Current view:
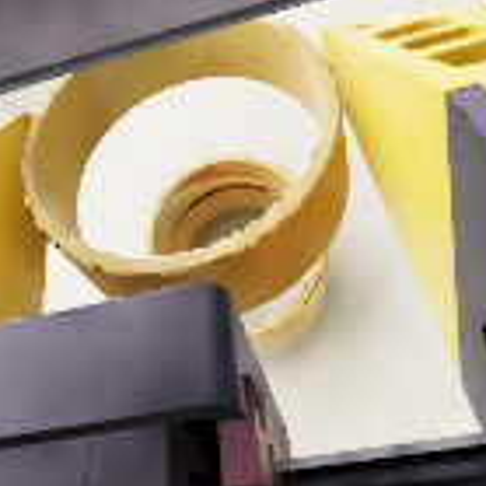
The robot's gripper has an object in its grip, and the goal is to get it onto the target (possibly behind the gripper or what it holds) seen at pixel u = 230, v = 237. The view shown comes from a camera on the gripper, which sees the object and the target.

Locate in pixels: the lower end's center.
(198, 175)

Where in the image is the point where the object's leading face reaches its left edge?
(68, 192)

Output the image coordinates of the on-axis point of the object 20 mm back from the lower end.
(173, 124)

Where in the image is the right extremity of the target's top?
(325, 228)

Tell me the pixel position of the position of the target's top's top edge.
(224, 153)

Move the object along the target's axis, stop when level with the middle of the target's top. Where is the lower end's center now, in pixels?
(252, 262)

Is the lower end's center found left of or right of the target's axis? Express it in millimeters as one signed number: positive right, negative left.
7.5

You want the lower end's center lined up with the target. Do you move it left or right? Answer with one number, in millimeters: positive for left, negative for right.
7.5

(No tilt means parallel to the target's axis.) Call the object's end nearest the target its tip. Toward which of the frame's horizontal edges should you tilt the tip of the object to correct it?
Toward the top edge

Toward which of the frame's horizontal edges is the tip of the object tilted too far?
Toward the bottom edge

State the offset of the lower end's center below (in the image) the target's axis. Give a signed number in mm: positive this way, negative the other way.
10.0

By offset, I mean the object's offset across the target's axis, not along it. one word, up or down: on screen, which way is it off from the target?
down
